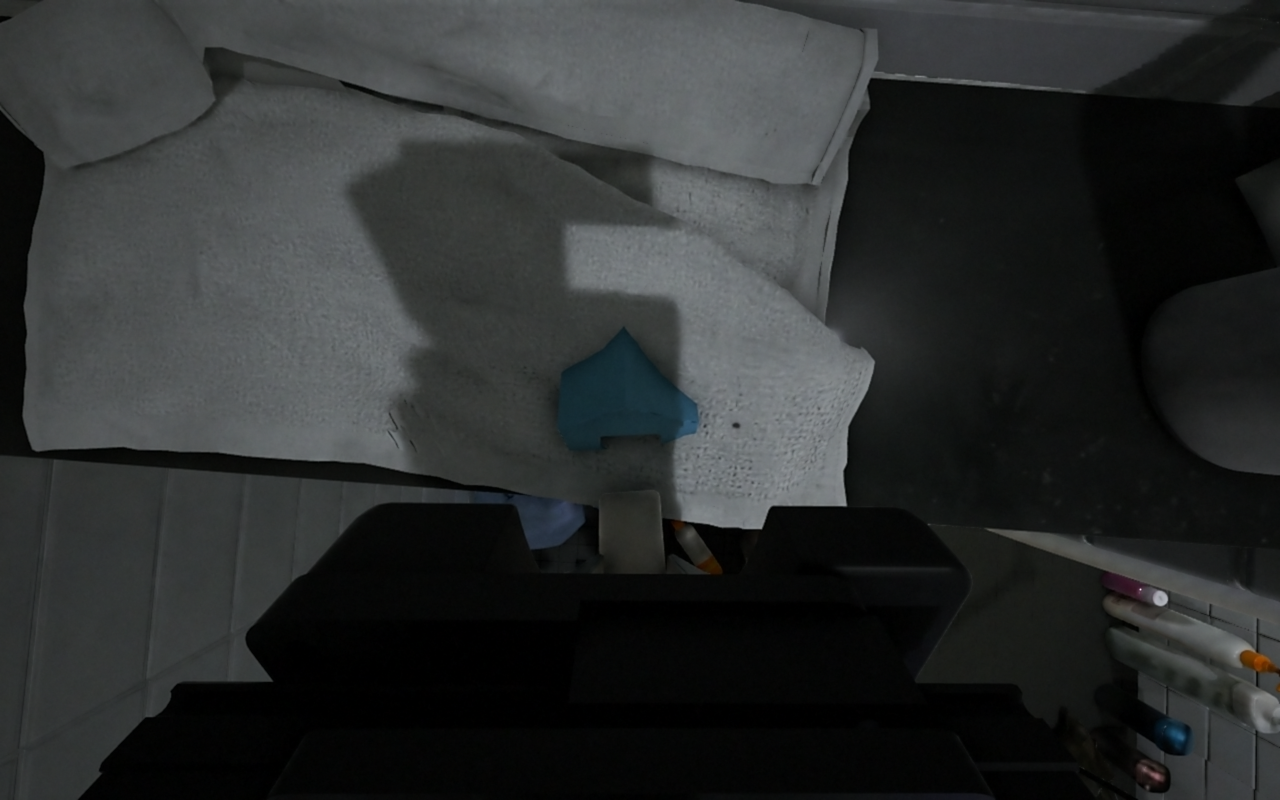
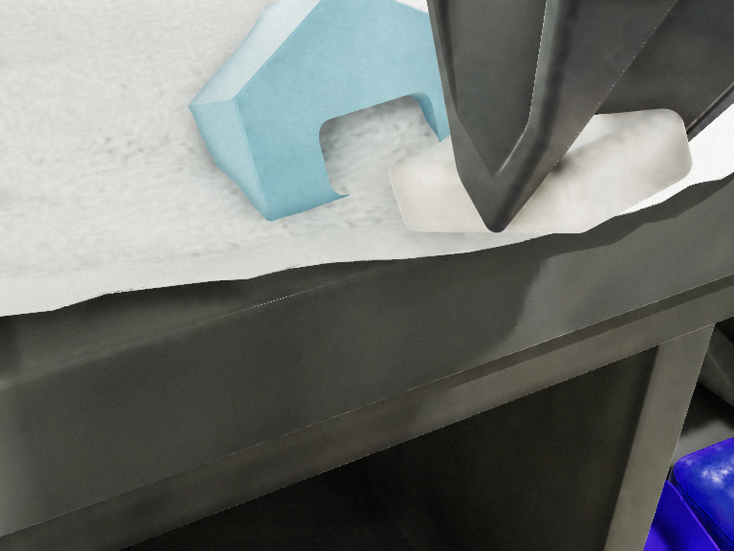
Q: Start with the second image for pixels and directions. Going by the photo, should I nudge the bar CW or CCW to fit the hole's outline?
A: Nudge it 3° CW.

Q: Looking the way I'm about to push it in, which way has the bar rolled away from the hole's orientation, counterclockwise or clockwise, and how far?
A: Counterclockwise, 3°.

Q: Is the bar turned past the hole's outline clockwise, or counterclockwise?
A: counterclockwise

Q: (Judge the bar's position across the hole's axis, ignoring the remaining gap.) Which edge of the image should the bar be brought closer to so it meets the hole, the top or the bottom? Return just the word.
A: top

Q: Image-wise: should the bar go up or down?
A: Up

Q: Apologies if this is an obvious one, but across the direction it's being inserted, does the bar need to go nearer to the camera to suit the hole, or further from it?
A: nearer

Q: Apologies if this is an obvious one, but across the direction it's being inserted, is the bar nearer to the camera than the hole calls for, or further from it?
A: further

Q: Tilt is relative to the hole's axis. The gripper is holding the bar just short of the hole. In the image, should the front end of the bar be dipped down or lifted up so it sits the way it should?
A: up

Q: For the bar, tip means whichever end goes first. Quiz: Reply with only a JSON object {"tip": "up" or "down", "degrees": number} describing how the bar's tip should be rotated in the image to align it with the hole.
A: {"tip": "up", "degrees": 2}

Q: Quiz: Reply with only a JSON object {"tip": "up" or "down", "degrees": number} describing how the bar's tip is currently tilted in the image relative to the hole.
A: {"tip": "down", "degrees": 2}

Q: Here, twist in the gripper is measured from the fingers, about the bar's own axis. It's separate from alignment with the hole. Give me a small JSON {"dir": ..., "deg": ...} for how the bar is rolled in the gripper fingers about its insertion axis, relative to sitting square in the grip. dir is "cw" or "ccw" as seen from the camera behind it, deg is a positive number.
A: {"dir": "ccw", "deg": 6}

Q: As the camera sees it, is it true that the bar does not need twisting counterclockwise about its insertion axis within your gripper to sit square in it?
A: Yes
